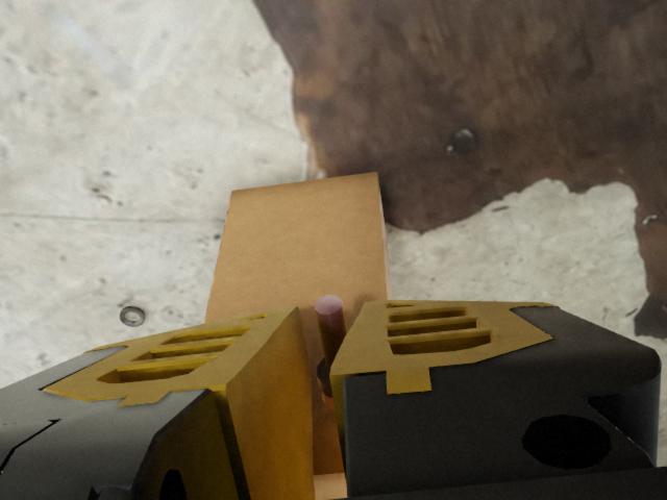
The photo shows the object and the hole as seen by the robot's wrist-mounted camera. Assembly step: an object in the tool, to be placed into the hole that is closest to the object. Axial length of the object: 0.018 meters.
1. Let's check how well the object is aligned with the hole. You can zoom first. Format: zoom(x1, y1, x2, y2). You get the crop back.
zoom(220, 260, 430, 470)
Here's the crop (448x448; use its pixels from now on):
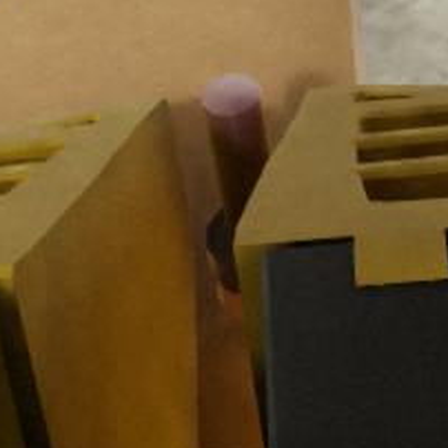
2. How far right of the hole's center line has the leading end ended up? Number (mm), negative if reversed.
-0.5
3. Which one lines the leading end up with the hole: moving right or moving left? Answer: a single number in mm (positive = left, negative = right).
-0.5
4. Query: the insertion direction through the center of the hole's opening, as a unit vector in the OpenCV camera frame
[0.15, 0.79, 0.59]
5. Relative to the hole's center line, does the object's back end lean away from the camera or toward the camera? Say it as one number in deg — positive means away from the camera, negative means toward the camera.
-3
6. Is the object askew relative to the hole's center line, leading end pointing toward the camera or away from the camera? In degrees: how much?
3° away
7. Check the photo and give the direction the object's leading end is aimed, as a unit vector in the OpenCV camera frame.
[0.14, 0.76, 0.63]
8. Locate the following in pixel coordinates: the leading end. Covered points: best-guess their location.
(261, 257)
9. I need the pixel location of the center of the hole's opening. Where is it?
(272, 279)
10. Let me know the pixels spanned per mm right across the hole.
12.2
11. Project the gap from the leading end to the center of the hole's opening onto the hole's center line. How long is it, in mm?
2.7 mm
